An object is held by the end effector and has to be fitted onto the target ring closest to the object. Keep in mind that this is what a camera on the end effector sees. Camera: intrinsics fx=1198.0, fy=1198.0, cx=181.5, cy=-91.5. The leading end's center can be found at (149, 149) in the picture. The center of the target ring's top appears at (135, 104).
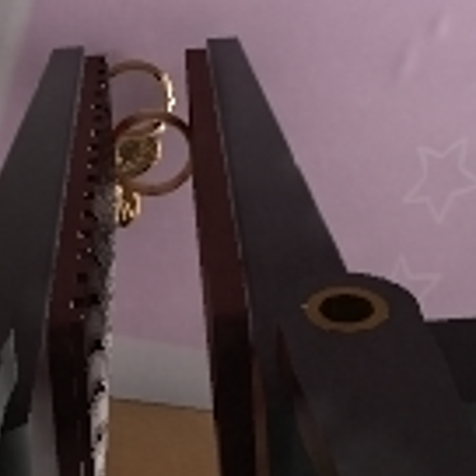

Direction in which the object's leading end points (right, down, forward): [-0.03, -0.28, 0.96]
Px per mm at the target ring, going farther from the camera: 6.1
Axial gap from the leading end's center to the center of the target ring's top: 15.9 mm
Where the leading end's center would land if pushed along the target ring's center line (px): (134, 105)
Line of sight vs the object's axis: 28°
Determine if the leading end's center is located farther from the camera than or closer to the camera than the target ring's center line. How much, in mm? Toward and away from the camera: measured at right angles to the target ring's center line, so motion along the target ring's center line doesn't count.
Farther, 0.1 mm
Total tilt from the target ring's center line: 9°
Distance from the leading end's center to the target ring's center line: 0.3 mm
